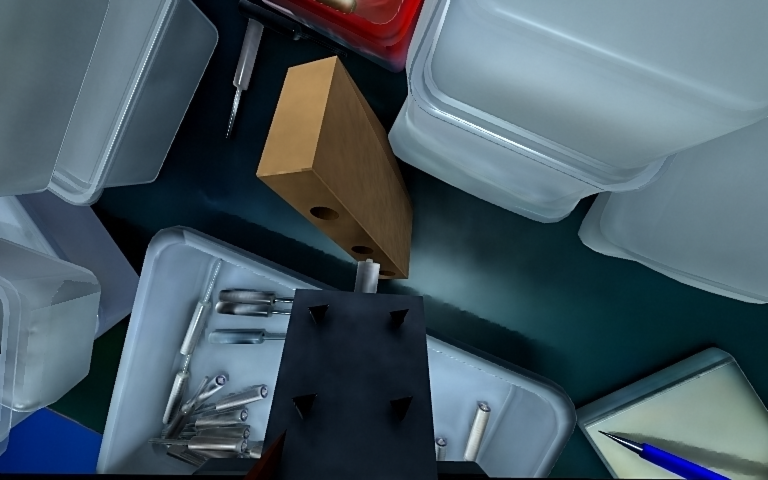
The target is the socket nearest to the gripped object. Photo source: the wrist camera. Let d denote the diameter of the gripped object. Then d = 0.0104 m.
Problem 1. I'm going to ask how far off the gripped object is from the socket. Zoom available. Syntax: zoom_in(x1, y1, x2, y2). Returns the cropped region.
zoom_in(310, 200, 410, 300)
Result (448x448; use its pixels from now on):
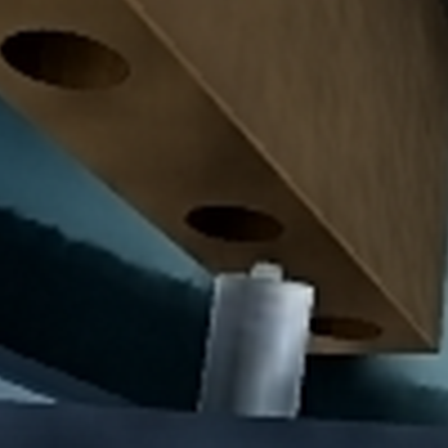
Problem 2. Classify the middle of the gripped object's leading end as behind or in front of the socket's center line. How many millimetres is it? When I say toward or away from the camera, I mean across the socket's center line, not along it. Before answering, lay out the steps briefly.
Leading end at [268, 263], socket at [234, 224]
Gap along the axis ≈ 5.5 mm
Pushed straight in, it lands at [273, 215]
Its miss has a component of 13.6 px toward the viewer
Scale that way ≈ 3.1 px/mm
Offset = 13.6 / 3.1 = 4.4 mm
So: in front, 4.4 mm
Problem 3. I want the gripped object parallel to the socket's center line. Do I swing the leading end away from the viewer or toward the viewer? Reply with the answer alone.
away
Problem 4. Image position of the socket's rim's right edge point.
[285, 231]
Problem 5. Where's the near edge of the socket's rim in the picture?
[236, 206]
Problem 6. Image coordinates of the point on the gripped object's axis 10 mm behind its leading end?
[255, 356]
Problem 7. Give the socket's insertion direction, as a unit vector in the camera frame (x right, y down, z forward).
[0.10, -0.92, 0.38]
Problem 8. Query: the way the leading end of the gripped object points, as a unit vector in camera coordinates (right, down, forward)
[0.13, -0.98, 0.13]
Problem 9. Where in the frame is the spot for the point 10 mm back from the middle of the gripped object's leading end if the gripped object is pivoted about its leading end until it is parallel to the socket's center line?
[257, 353]
